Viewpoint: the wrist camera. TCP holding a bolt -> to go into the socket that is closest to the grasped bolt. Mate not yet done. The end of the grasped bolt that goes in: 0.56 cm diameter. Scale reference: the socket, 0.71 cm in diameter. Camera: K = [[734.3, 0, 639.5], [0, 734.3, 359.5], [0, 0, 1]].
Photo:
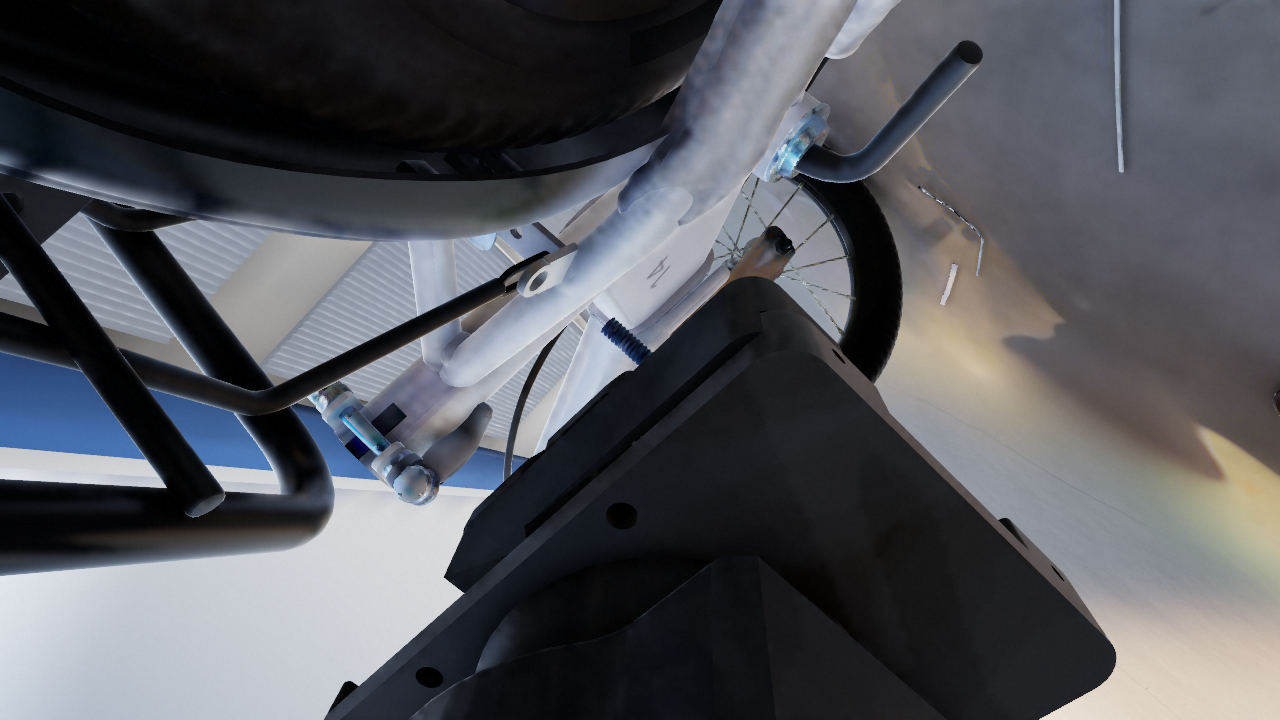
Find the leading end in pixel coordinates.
[607, 325]
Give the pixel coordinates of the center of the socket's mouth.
[538, 281]
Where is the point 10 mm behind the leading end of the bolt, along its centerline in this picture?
[634, 349]
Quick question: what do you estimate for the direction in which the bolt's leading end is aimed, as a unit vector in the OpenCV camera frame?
[-0.73, -0.66, 0.18]
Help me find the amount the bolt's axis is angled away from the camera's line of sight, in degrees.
76
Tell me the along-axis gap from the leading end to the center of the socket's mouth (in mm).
26
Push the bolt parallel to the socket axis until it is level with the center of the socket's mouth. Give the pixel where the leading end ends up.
[541, 264]
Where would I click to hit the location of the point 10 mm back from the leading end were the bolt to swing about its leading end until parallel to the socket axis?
[634, 349]
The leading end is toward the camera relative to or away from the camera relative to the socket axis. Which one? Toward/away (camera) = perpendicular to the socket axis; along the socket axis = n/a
toward
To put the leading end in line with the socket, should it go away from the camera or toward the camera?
away
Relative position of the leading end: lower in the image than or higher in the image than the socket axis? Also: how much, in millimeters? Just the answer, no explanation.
4 mm higher
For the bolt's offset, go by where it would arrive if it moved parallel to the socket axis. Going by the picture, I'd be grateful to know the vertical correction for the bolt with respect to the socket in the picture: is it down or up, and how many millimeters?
Down, 4 mm
